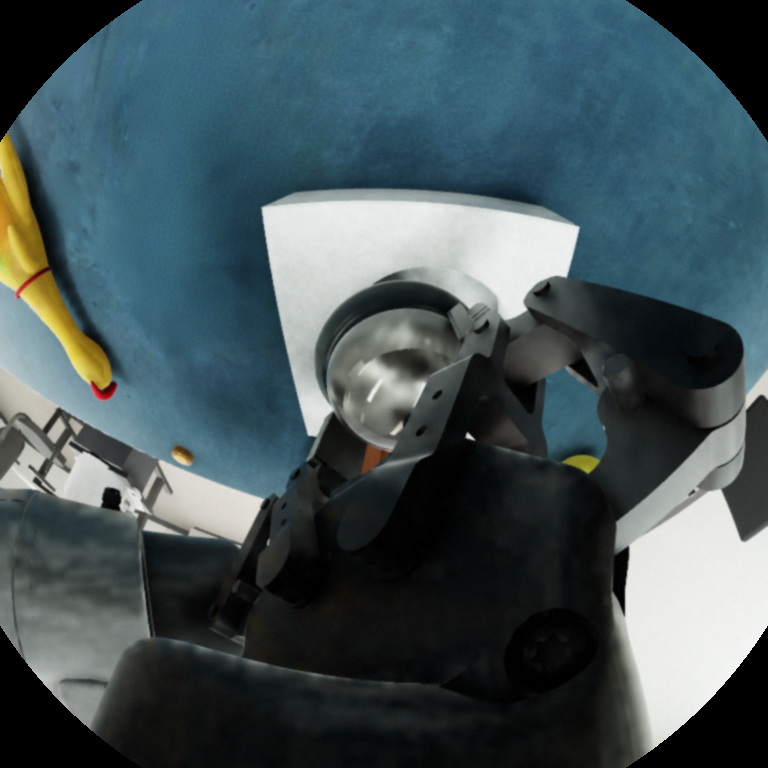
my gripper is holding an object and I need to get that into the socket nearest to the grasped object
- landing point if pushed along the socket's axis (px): (401, 353)
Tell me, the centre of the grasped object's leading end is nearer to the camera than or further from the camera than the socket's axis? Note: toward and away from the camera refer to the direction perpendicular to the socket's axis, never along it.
further
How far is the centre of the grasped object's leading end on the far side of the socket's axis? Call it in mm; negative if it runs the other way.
3.3
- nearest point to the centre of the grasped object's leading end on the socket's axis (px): (428, 358)
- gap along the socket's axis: 8.0 mm
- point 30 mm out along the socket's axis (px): (430, 391)
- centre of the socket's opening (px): (427, 348)
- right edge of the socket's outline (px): (511, 349)
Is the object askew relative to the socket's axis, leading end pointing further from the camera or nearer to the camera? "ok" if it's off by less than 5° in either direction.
further
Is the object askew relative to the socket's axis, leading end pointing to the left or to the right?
left
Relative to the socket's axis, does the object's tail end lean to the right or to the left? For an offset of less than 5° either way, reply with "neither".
right
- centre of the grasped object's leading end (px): (401, 364)
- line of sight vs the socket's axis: 35.6°
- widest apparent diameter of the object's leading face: 171 px
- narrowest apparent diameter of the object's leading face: 148 px
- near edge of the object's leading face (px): (397, 279)
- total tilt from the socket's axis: 10.7°
